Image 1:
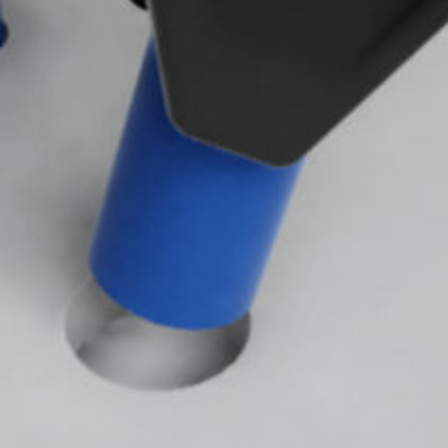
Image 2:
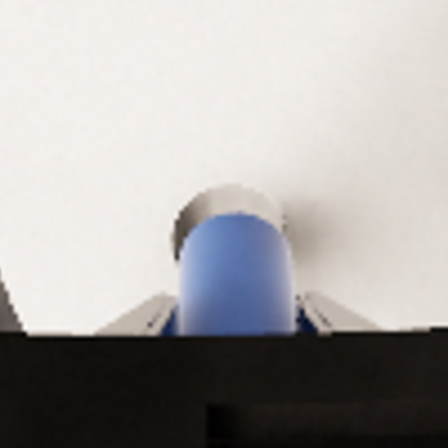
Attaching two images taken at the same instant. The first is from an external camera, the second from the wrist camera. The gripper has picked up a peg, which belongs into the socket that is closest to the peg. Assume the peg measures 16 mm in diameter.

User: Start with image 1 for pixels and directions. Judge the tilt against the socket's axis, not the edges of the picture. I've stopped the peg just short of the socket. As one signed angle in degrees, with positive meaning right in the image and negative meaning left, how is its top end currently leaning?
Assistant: 15°
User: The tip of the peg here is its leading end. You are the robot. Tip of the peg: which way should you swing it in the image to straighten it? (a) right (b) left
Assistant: a
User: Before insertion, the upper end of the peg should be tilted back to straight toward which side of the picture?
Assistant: Left
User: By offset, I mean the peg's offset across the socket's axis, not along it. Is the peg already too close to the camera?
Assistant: No
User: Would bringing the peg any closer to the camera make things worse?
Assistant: No
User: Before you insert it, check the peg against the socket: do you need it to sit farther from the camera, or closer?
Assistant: Closer
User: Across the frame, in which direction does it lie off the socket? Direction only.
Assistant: right
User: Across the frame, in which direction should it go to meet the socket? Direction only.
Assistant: left
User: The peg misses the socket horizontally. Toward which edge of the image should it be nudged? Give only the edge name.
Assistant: left
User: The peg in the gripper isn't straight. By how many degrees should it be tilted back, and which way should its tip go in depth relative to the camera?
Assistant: 2°, tip away from the camera
